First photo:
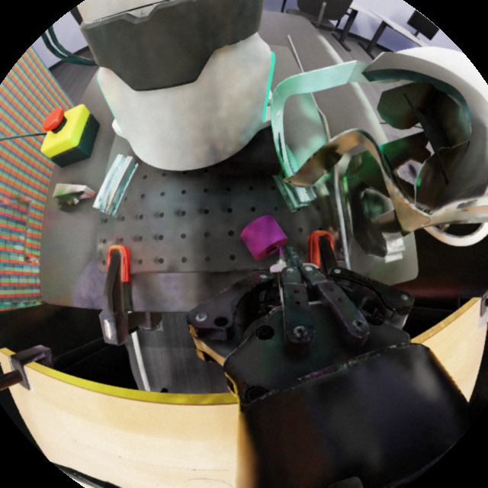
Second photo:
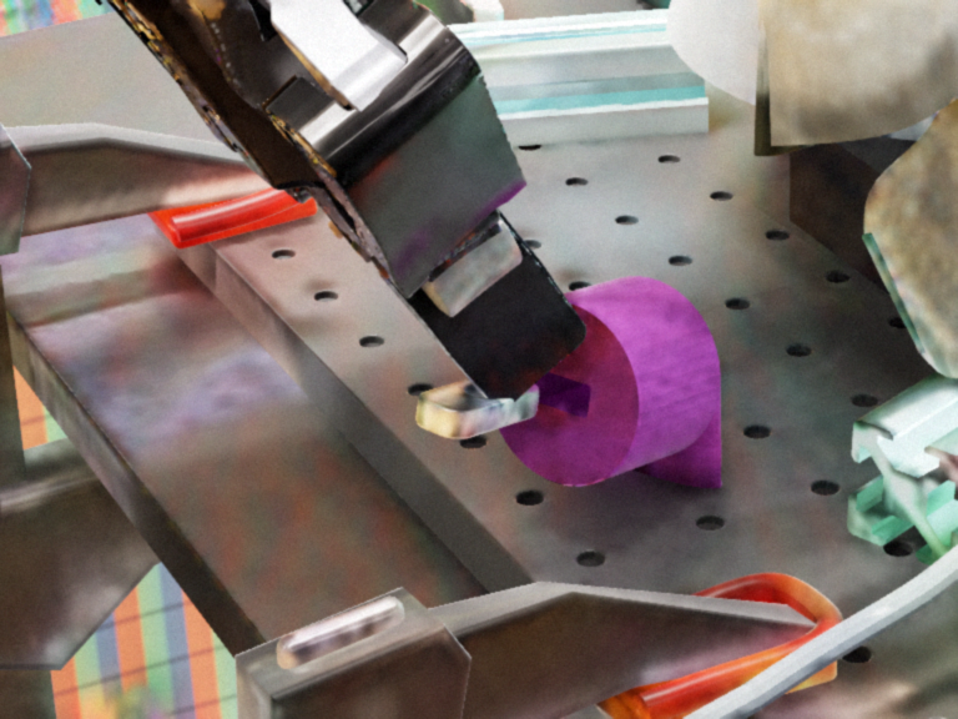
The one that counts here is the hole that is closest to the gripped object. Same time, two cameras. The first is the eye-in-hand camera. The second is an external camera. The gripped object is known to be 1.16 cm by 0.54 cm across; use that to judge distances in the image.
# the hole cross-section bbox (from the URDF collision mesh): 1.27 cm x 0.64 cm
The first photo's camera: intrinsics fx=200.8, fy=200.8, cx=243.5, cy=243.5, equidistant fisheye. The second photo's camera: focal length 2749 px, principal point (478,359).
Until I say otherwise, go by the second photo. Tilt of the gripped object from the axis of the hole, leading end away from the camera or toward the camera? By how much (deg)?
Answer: 0 degrees
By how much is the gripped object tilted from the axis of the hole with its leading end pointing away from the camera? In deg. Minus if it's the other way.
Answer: 0
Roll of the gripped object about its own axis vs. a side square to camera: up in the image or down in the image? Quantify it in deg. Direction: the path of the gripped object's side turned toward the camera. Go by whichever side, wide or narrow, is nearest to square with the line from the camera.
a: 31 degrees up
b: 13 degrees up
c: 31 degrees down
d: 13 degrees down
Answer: c
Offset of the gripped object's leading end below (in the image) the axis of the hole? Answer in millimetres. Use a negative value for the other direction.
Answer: -2.6
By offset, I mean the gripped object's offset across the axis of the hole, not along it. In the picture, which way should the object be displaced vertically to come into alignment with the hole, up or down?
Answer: Down
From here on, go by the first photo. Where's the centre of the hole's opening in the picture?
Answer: (272,249)
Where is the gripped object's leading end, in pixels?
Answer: (278,260)
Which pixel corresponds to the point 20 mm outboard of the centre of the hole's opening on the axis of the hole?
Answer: (283,267)
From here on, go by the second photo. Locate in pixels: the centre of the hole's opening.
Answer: (561,393)
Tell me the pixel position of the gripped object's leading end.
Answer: (521,391)
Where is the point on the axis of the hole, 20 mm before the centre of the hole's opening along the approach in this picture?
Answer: (496,414)
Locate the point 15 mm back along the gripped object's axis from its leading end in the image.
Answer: (470,407)
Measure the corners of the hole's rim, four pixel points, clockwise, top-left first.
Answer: (536,368), (591,386), (587,419), (532,400)
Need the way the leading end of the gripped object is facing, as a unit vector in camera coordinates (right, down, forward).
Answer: [0.62, -0.18, 0.76]
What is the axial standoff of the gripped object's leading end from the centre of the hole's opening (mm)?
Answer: 11.8
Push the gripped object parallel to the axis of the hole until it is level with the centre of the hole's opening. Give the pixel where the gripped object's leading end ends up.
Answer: (560,379)
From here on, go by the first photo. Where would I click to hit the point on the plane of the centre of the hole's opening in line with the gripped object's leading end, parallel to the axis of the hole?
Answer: (271,249)
